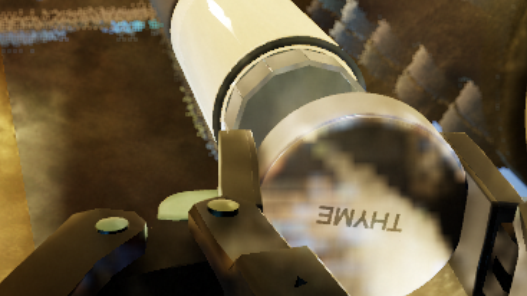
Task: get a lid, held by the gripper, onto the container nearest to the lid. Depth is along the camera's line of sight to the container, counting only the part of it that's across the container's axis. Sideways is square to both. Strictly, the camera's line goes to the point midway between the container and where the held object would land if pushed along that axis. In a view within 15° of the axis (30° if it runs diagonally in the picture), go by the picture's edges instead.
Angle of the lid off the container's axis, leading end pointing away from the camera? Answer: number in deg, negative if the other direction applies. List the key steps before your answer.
If it were straight, the lid would be seen about 36° from end-on
It's seen about 28° from end-on
Its tail end leans 36 - 28 = 8° closer to the camera, so its leading end points farther from the camera
Answer: 8

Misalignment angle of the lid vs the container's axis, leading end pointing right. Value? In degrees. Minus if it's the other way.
5

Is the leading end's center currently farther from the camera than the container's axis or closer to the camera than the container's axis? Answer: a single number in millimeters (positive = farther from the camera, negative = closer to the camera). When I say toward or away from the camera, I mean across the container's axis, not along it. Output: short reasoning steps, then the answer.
Leading end at (348, 190), container at (302, 129)
Gap along the axis ≈ 38.4 mm
Pushed straight on, it lands at (295, 117)
Its miss has a component of 13.7 px closer to the camera
Scale that way ≈ 3.38 px/mm
Offset = 13.7 / 3.38 = 4.1 mm
Answer: -4.1

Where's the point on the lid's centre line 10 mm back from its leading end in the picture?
(357, 212)

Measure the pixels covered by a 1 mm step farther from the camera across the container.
3.3

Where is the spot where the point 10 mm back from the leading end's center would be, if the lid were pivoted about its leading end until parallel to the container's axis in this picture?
(365, 214)

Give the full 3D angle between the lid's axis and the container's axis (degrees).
10 deg
